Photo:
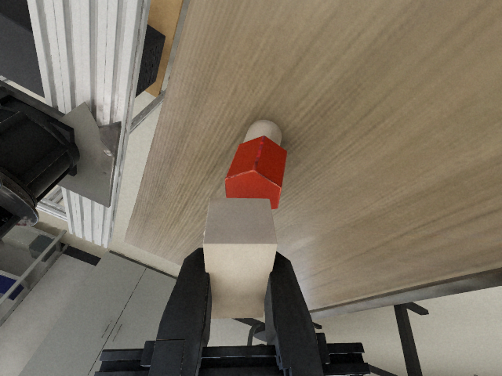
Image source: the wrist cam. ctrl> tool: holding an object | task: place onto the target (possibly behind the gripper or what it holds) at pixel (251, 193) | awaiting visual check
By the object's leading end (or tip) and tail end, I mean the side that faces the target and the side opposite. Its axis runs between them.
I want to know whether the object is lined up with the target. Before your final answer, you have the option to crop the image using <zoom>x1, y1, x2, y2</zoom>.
<zoom>170, 100, 380, 310</zoom>
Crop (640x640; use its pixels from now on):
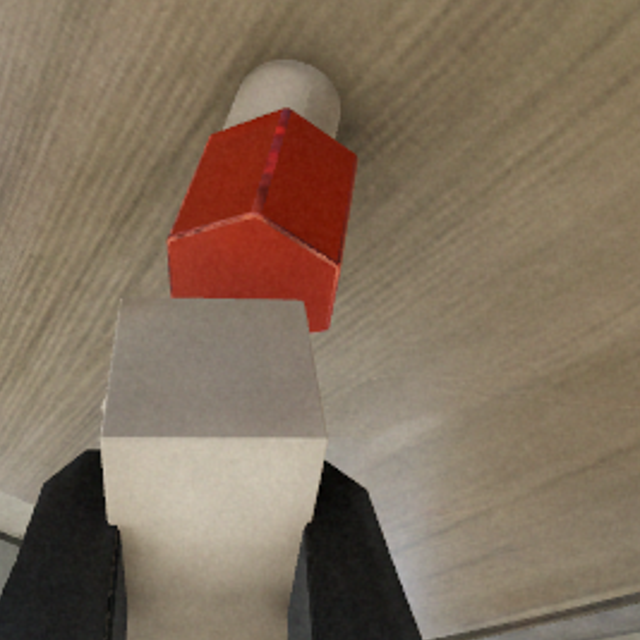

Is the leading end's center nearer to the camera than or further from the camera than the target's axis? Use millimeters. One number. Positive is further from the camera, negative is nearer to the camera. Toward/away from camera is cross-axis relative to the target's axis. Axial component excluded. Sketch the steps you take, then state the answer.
Leading end at (207, 427), target at (249, 285)
Gap along the axis ≈ 39.0 mm
Pushed straight on, it lands at (249, 278)
Its miss has a component of 6.7 px nearer to the camera
Scale that way ≈ 2.91 px/mm
Offset = 6.7 / 2.91 = 2.3 mm
Answer: -2.3

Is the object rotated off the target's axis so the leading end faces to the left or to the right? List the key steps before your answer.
Leading end at (207, 427)
20 mm back along its center line: (207, 521)
If it were straight, that would be at (178, 529)
The difference has a component of 26.0 px to the right
At about 6.02 px/mm, that's 26.0 / 6.02 = 4.3 mm
Its tail end leans asin(4.3 / 20) = 12° that way, so its leading end points to the left
Answer: Left

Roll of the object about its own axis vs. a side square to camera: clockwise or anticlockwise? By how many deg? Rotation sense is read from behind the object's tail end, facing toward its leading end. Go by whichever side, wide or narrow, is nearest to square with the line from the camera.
Clockwise, 2°

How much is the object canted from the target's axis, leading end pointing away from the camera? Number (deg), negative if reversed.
+13

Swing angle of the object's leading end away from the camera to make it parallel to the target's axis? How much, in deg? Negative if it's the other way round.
-13

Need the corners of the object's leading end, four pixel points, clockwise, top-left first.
(120, 294), (304, 298), (271, 525), (132, 526)

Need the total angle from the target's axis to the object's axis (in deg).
18°
